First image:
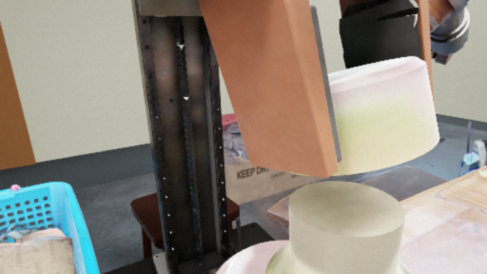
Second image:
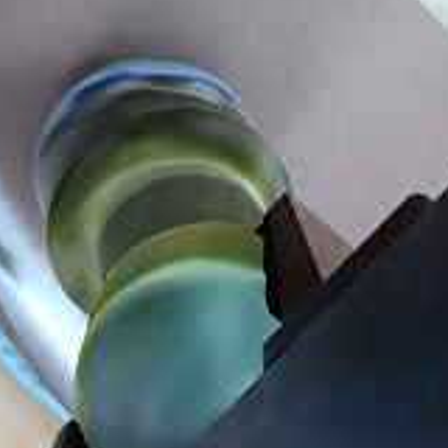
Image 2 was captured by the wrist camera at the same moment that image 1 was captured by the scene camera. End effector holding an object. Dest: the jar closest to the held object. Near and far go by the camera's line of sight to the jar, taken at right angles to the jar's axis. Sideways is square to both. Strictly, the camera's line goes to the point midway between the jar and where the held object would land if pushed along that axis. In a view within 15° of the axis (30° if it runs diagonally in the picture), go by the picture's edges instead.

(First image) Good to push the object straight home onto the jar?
Not yet. Swing the object's back end 15 degrees right, pivoting on its leading end. Then push it straight on.
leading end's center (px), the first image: x=349, y=146
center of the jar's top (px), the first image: x=344, y=204
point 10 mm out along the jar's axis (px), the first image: x=346, y=177
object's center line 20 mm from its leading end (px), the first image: x=337, y=85
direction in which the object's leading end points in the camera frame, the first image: [0.27, 0.94, 0.19]
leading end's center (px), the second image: x=221, y=344
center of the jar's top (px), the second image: x=198, y=285
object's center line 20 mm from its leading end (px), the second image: x=216, y=396
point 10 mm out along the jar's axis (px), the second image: x=208, y=306
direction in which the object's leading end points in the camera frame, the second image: [0.02, -0.28, 0.96]
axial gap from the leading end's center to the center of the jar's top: 22.0 mm
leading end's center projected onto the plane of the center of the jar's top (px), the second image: x=198, y=293
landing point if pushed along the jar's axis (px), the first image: x=345, y=206
